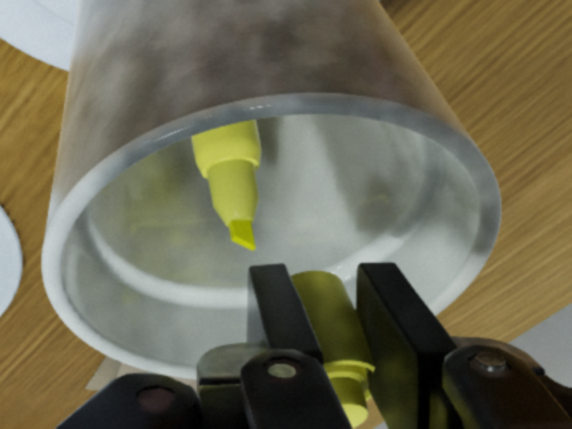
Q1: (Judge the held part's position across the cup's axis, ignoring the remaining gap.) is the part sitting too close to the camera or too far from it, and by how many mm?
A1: too far from the camera, 8.3 mm
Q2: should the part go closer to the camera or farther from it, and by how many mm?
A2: closer to the camera, 8.3 mm
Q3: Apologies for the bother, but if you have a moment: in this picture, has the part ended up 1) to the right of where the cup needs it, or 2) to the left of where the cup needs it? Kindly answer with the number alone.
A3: 1
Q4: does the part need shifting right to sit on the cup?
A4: no
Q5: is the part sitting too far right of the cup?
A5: yes
